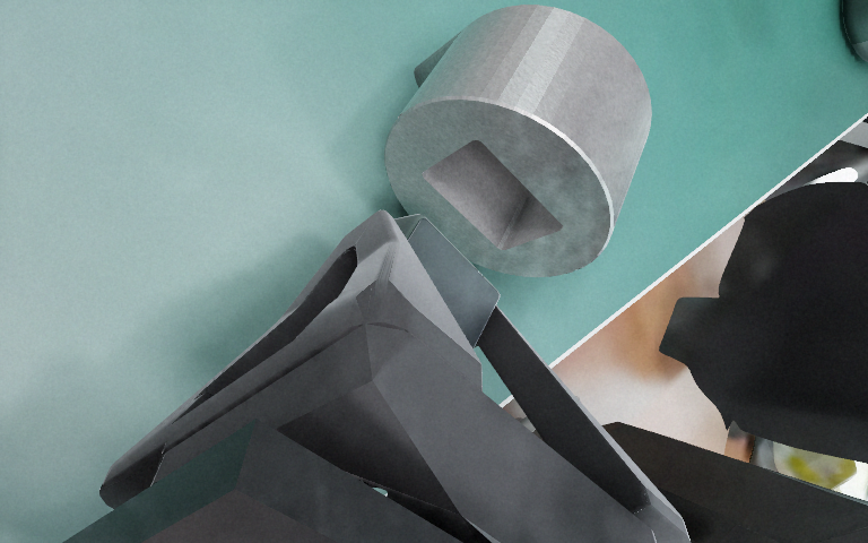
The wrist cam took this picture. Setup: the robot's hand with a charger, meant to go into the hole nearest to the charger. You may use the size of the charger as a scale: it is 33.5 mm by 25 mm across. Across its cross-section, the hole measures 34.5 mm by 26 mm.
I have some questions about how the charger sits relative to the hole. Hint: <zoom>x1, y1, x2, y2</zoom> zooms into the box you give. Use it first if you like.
<zoom>340, 40, 630, 330</zoom>
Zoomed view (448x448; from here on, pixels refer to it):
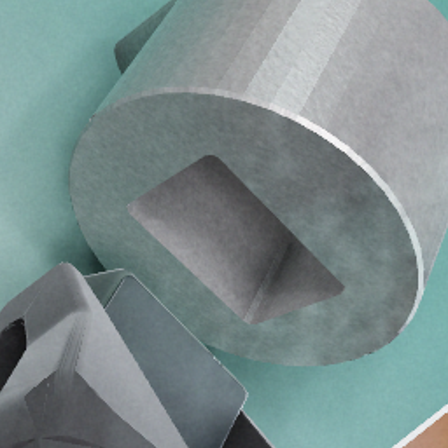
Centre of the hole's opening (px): (232, 248)
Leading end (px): (147, 335)
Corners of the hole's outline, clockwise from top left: (122, 207), (212, 151), (349, 291), (249, 326)
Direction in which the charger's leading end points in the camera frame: [0.46, -0.79, 0.41]
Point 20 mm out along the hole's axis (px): (187, 331)
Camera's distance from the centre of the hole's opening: 15.7 cm
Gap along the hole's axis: 19.8 mm

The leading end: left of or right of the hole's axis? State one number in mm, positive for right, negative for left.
-5.6

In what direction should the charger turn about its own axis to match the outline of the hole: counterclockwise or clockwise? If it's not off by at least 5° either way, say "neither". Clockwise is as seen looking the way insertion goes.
Counterclockwise

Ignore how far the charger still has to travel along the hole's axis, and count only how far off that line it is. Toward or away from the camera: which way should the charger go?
Toward the camera

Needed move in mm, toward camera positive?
7.5 mm

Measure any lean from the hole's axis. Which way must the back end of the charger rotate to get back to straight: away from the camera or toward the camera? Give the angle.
Toward the camera, 6°

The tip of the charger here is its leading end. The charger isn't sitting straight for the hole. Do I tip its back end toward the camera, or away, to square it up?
Toward
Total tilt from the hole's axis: 6°
